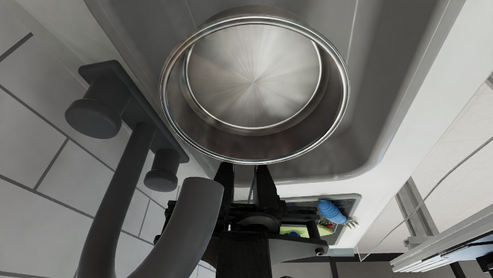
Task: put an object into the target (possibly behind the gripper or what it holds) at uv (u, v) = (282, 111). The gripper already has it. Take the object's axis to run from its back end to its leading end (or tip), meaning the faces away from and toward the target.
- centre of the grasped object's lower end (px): [253, 82]
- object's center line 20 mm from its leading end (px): [253, 103]
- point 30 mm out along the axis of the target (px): [286, 144]
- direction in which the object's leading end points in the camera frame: [0.01, -0.76, 0.65]
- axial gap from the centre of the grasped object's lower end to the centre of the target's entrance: 3.6 mm
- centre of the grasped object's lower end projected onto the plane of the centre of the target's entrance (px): [253, 78]
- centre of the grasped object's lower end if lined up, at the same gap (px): [282, 114]
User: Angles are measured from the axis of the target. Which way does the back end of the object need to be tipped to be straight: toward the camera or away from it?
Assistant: The back end needs to be tipped away from the camera.
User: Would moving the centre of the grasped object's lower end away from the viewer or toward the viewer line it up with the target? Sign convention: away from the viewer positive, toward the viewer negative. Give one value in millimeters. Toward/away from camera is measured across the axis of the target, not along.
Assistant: +31.0
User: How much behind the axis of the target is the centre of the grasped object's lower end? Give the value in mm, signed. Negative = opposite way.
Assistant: -31.0
